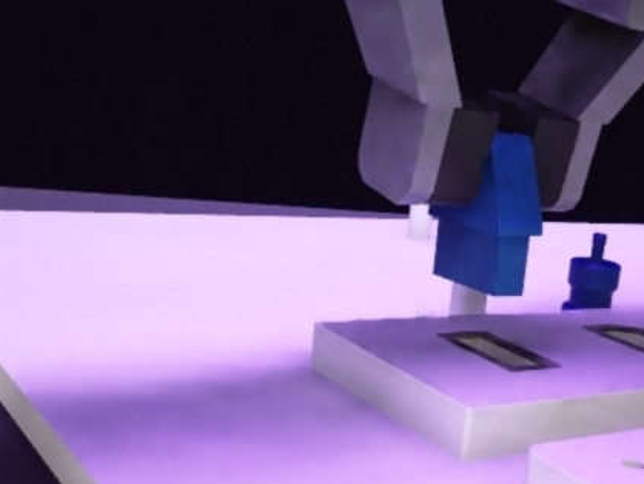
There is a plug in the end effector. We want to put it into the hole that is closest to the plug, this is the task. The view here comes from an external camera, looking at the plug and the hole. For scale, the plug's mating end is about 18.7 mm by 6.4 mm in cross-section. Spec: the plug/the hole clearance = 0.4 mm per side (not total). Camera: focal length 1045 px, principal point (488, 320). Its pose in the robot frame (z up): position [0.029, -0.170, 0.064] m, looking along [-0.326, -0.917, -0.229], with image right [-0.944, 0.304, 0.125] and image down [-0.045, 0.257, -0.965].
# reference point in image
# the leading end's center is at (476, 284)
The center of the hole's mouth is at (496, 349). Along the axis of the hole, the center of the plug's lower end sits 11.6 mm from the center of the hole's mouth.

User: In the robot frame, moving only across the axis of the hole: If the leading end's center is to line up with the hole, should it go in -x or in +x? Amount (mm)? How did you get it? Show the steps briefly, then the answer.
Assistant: Move right ≈ 5.1 mm, along [-0.94, 0.33, 0.00]
Move away from the camera ≈ 0.7 mm, along [-0.33, -0.94, 0.00]
x: 5.1 × -0.94 + 0.7 × -0.33 = -5.0 mm
=> -x, 5.0 mm

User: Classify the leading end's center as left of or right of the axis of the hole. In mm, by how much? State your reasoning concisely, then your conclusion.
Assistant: Leading end at (476, 284), hole at (496, 349)
Gap along the axis ≈ 11.6 mm
Pushed straight in, it lands at (468, 347)
Its miss has a component of 28.4 px left
Scale that way ≈ 5.54 px/mm
Offset = 28.4 / 5.54 = 5.1 mm
=> Left, 5.1 mm

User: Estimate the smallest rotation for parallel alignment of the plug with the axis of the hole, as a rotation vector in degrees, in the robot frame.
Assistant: [-1, 0, 0]

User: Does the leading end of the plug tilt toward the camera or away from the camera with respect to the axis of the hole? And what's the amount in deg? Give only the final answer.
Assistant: Toward, 1°

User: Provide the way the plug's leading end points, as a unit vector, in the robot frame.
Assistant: [-0.01, 0.02, -1.00]
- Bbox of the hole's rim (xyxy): [449, 334, 546, 366]
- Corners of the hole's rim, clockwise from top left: (449, 336), (481, 334), (546, 364), (513, 366)
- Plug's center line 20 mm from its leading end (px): (489, 171)
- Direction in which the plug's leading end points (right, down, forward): [-0.11, 0.97, 0.22]
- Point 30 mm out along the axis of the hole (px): (518, 184)
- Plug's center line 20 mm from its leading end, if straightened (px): (490, 172)
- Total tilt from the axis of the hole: 1°
